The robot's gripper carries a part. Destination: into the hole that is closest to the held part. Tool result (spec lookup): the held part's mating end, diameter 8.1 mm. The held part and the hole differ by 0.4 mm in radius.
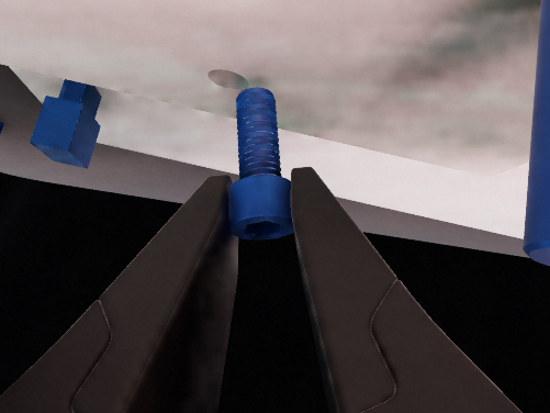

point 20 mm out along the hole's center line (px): [207, 165]
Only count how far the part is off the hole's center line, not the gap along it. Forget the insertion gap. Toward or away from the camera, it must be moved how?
Away from the camera
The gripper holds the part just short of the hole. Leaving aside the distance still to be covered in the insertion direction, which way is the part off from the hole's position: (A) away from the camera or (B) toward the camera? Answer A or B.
B
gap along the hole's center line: 5.8 mm
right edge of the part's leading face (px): [275, 100]
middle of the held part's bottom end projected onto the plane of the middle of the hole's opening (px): [261, 73]
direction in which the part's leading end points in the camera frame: [-0.06, -0.90, 0.43]
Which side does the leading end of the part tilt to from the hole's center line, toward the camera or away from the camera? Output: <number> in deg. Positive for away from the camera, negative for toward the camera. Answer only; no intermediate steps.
13.5
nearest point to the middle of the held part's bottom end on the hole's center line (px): [222, 104]
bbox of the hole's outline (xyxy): [208, 70, 247, 90]
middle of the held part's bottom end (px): [255, 99]
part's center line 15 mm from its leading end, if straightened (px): [239, 168]
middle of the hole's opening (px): [228, 80]
